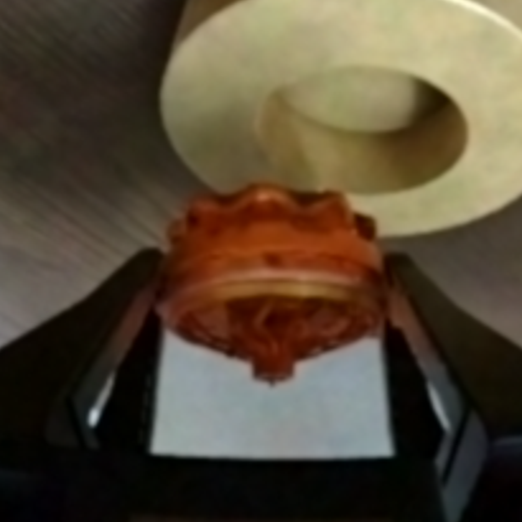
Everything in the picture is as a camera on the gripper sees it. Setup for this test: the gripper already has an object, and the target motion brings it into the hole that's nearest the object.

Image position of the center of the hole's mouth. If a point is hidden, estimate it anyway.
[361, 137]

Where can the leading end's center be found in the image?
[271, 232]

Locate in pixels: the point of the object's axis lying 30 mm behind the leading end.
[272, 354]

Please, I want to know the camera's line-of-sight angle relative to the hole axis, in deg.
53.2°

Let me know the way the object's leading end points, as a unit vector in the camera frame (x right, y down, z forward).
[0.00, -0.79, 0.61]

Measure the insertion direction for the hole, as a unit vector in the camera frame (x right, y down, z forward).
[0.14, -0.75, 0.65]

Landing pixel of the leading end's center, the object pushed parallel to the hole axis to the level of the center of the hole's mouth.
[284, 143]

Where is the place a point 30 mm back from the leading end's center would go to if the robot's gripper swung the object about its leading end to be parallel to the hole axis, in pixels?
[254, 351]

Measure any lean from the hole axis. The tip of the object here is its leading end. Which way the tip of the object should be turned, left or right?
It should be turned to the right.

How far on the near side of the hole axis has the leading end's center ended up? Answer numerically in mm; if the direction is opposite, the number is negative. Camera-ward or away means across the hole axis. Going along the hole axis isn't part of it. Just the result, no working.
-6

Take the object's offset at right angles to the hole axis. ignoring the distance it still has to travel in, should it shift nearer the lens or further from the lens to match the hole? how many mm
nearer the lens, 6 mm

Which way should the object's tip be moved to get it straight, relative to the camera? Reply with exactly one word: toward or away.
away

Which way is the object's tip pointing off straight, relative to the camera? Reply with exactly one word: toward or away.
toward

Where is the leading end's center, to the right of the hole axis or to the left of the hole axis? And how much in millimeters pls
left, 19 mm

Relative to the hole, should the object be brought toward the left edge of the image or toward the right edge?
It should be brought toward the right edge.

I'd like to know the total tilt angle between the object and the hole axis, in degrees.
8.5°
